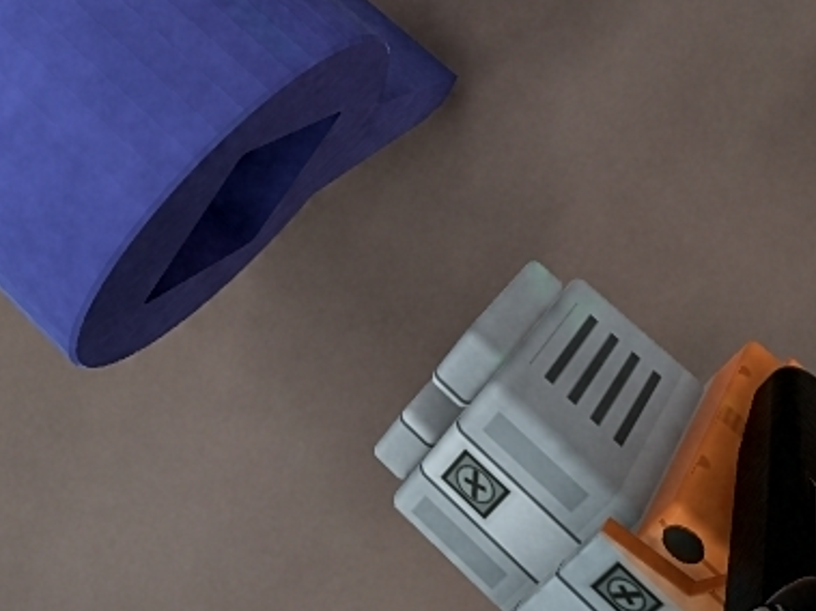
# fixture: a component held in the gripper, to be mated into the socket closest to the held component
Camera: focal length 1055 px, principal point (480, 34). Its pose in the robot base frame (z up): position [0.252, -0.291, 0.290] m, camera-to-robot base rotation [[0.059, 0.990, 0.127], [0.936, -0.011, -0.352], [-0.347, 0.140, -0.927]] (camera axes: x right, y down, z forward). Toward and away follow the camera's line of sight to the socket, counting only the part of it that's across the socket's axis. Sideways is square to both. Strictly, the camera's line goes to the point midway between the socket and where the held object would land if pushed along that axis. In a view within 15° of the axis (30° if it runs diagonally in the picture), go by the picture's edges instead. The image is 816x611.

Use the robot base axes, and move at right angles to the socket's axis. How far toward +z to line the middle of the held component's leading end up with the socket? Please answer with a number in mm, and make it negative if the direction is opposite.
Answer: -4.1
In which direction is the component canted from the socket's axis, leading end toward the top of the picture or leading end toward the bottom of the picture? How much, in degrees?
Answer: 0 deg
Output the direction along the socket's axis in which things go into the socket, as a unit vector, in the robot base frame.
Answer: [-0.64, -0.77, 0.00]
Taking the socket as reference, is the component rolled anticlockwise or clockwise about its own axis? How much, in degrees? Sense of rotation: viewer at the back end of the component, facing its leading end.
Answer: 12 deg anticlockwise
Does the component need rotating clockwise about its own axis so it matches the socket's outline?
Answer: Yes
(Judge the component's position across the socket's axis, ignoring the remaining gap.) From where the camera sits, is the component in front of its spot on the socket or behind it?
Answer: in front
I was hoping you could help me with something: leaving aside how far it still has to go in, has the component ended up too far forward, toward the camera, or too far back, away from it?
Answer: forward
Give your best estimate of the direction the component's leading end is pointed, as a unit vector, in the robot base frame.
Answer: [-0.64, -0.77, -0.01]
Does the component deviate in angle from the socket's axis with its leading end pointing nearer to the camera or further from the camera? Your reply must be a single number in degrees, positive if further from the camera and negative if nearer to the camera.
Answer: 1
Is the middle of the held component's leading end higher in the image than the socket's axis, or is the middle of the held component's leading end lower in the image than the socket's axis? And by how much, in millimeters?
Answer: 3.0 mm higher
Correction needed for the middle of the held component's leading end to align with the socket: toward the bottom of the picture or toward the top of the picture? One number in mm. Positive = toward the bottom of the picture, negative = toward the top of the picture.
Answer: 3.0
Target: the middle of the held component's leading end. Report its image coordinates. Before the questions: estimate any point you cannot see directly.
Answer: (452, 353)
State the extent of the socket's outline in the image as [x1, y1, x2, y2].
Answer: [141, 109, 343, 306]
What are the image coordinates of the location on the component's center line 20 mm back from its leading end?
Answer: (597, 486)
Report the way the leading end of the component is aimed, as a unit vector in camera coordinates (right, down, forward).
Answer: [-0.75, -0.63, 0.20]
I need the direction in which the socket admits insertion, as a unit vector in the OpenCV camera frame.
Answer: [-0.75, -0.63, 0.19]
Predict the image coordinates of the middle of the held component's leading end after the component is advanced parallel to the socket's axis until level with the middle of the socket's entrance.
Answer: (255, 173)
